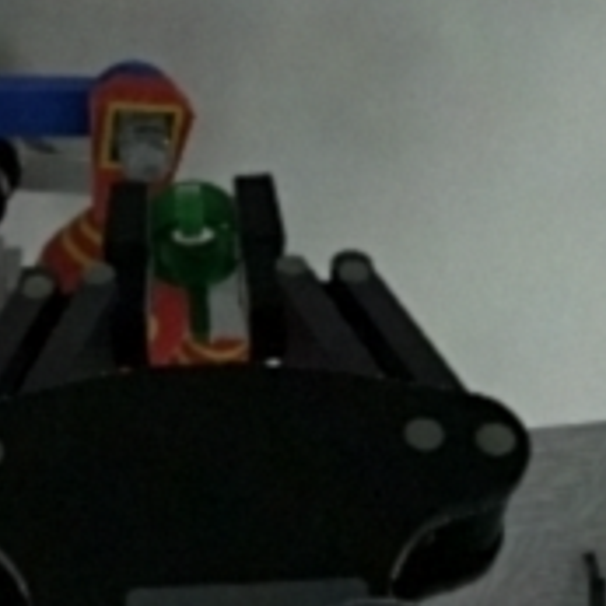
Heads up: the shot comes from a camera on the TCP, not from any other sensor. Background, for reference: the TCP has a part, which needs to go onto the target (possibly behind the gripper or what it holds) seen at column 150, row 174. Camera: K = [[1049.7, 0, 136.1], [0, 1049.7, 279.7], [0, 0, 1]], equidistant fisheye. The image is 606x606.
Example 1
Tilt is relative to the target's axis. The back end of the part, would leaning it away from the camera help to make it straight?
No
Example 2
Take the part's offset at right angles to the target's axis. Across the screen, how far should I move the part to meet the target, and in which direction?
6.0 mm to the left
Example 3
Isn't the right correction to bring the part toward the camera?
No
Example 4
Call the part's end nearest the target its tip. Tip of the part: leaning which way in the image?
Right
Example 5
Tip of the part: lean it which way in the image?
Left
